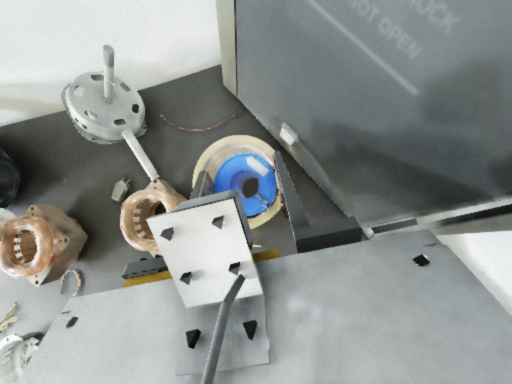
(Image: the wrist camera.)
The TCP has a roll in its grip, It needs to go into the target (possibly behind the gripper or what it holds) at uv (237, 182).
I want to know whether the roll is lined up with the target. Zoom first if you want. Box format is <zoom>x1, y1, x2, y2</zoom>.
<zoom>150, 80, 340, 270</zoom>
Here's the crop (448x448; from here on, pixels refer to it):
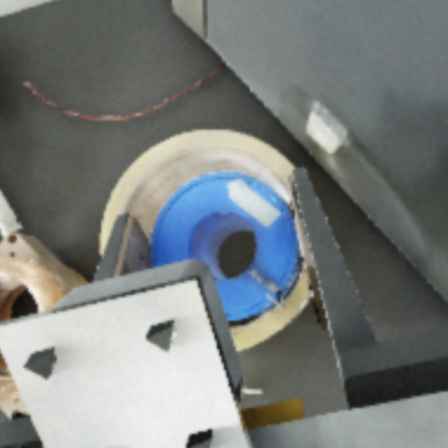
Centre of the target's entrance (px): (206, 240)
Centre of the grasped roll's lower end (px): (244, 257)
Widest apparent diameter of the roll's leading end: 118 px
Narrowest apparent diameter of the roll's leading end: 115 px
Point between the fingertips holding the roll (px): (219, 224)
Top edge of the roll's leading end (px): (244, 198)
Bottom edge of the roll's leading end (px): (243, 316)
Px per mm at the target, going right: 2.3

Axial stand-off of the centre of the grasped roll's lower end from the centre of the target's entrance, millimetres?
Unclear at this size: about 0 to 8 mm. A closer look would settle it.
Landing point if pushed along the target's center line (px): (244, 257)

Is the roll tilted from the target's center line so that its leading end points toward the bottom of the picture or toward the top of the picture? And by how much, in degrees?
Down, 1°

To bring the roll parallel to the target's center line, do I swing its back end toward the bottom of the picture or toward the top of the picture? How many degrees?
Down, 1°

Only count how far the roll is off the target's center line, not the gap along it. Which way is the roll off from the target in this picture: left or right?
right

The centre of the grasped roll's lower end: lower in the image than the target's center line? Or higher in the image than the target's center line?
Lower

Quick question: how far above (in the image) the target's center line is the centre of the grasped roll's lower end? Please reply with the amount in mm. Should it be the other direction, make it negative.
-7
